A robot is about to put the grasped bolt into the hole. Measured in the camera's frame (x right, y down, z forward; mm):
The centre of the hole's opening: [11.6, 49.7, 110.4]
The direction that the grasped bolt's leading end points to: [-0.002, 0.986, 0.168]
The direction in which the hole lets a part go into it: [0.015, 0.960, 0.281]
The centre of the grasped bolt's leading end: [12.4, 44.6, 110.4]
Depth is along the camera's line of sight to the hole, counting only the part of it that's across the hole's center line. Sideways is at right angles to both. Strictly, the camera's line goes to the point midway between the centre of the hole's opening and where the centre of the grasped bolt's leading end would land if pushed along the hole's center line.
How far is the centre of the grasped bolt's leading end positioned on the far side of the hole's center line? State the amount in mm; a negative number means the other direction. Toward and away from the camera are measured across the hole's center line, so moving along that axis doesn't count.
1.5
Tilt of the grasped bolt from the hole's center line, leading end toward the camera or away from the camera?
Toward
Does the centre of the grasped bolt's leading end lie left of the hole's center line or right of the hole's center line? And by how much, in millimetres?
Right, 0.7 mm
